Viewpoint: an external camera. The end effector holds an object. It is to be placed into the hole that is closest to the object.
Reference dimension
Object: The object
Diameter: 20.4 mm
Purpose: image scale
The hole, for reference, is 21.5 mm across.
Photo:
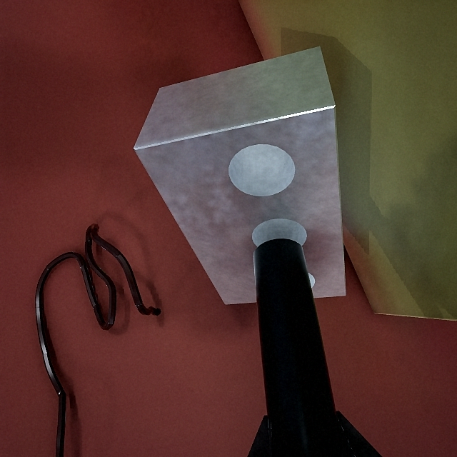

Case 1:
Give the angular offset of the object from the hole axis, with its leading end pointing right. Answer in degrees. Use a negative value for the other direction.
-6
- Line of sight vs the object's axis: 58°
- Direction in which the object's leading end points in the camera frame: [-0.04, -0.80, 0.60]

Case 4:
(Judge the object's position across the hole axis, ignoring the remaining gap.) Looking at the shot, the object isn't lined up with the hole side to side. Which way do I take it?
Right

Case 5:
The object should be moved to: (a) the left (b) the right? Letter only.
b

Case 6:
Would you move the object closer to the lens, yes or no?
Yes
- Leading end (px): (277, 251)
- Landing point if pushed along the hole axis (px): (277, 241)
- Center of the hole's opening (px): (279, 237)

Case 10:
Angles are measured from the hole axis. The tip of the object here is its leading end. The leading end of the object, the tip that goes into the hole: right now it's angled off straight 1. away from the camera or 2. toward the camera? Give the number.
2
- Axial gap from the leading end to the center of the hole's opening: 5 mm
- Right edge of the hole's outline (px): (306, 236)
